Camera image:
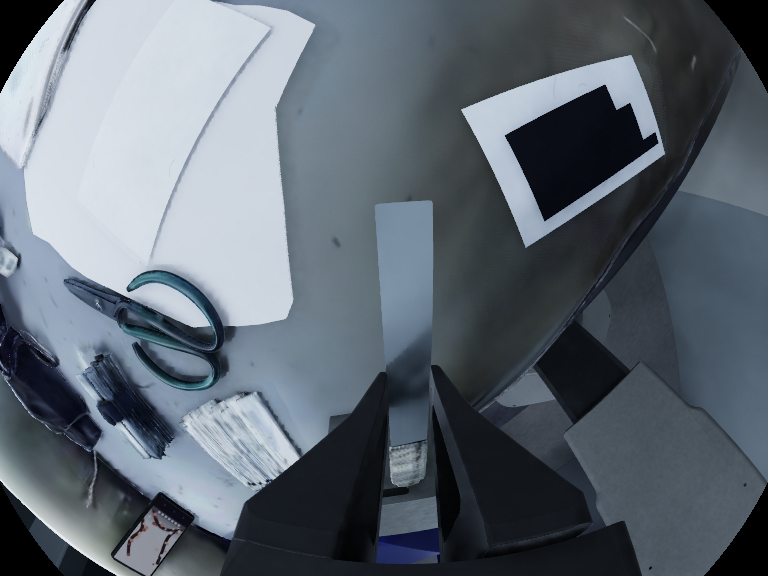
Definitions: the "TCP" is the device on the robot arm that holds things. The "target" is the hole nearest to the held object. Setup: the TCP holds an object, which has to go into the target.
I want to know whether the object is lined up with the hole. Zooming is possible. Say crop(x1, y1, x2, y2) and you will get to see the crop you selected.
crop(360, 400, 490, 530)
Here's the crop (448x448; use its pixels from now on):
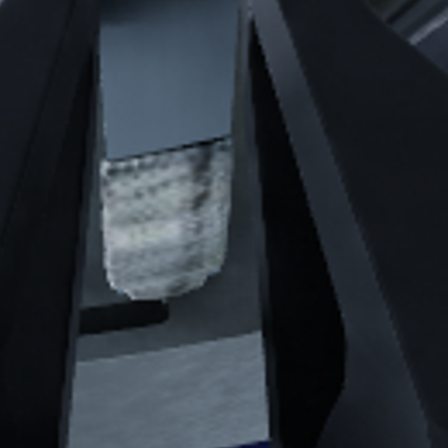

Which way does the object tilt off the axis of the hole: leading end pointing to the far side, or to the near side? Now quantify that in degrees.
3 degrees to the far side

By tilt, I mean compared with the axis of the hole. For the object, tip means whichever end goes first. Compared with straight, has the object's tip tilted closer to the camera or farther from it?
Farther from the camera.

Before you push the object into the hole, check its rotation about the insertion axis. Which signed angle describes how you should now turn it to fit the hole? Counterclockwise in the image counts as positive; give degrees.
-8°

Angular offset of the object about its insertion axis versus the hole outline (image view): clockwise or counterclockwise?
counterclockwise

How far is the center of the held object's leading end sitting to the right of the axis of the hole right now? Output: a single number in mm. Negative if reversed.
+12

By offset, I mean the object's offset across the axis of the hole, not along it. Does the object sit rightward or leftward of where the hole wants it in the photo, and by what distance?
Rightward, 12 mm

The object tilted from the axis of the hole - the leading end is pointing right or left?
left

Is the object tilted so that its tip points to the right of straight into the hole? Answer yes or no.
no

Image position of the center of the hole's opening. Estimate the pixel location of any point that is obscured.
(102, 319)

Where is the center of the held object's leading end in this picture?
(166, 292)

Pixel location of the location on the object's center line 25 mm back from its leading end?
(167, 217)

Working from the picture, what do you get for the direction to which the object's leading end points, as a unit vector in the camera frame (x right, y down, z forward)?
[0.05, 0.91, 0.40]

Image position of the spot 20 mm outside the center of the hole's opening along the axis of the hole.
(76, 265)

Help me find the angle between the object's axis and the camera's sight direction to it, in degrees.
28

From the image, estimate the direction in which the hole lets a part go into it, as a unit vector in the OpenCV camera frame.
[0.21, 0.90, 0.39]

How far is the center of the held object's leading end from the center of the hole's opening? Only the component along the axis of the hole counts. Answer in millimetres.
3 mm

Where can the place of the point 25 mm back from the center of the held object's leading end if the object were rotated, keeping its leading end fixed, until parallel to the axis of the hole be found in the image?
(140, 218)

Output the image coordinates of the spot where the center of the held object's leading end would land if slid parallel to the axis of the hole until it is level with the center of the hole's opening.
(169, 300)
